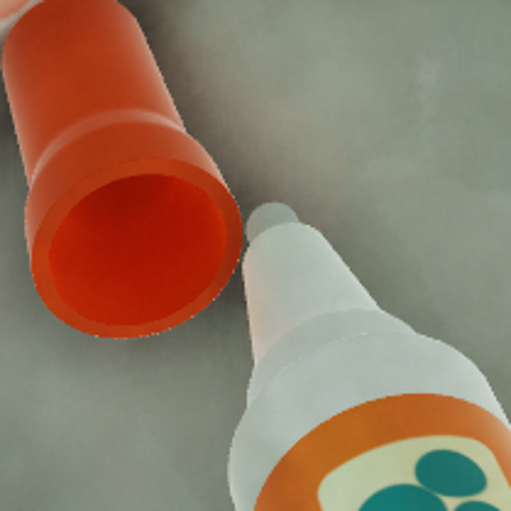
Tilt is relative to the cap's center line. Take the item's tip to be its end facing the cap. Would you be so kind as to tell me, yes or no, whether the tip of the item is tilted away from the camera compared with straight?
Yes
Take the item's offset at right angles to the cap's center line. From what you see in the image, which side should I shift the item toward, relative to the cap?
The left
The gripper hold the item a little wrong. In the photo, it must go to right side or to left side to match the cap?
Left side
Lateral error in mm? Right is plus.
9.3 mm
